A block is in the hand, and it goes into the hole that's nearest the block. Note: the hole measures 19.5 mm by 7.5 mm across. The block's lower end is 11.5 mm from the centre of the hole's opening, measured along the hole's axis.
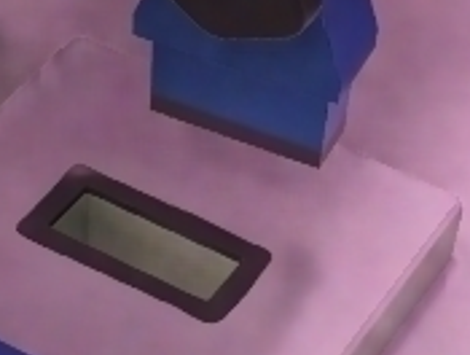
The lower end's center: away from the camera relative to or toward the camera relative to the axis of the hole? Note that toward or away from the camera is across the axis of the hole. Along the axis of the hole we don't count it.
away
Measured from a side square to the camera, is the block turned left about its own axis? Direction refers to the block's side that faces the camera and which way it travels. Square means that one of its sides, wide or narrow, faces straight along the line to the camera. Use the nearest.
yes
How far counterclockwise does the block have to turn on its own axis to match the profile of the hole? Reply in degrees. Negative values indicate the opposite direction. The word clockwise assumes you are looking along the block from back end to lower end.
-6
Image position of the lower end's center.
(246, 119)
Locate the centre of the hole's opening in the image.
(144, 241)
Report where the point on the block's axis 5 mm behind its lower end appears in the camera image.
(250, 79)
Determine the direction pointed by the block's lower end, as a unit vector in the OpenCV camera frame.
[-0.04, 0.60, 0.80]
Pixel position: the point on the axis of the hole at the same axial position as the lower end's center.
(147, 155)
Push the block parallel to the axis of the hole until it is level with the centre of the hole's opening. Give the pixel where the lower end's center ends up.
(238, 205)
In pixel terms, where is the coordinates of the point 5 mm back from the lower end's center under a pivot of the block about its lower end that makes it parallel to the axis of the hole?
(250, 79)
